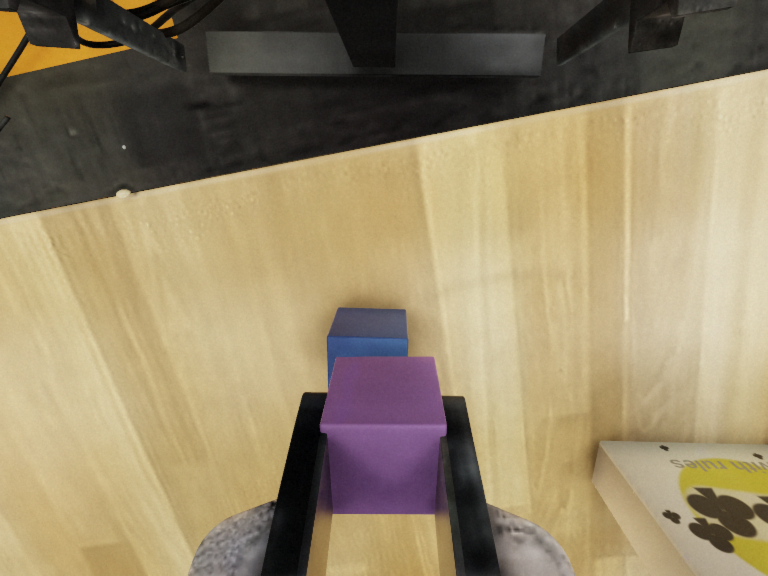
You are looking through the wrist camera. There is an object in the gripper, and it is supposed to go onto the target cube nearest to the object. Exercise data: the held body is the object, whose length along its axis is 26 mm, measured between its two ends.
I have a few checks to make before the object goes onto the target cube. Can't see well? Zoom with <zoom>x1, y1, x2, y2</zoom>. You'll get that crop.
<zoom>260, 240, 520, 500</zoom>
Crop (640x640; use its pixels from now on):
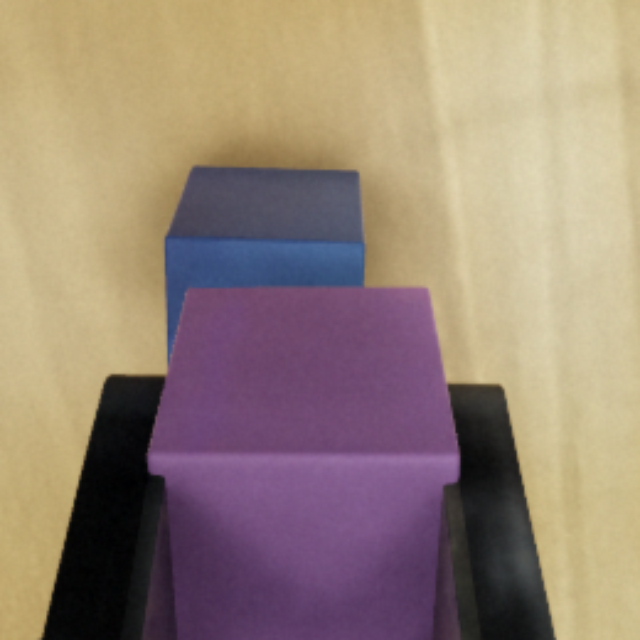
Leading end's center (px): [309, 383]
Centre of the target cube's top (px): [263, 329]
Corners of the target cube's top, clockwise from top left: [162, 235], [367, 242], [358, 417], [166, 410]
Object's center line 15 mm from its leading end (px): [307, 483]
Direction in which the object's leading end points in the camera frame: [0.02, -0.38, 0.92]
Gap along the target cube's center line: 0.0187 m
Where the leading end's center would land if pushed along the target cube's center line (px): [312, 299]
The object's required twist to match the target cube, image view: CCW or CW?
CW
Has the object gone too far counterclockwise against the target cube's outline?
Yes
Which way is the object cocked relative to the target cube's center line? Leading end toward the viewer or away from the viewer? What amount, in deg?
4° toward
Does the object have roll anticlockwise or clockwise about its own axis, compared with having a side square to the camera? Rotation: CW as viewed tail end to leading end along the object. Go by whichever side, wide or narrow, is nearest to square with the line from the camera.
Anticlockwise
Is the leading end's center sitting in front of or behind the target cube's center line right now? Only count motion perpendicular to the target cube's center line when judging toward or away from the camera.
In front
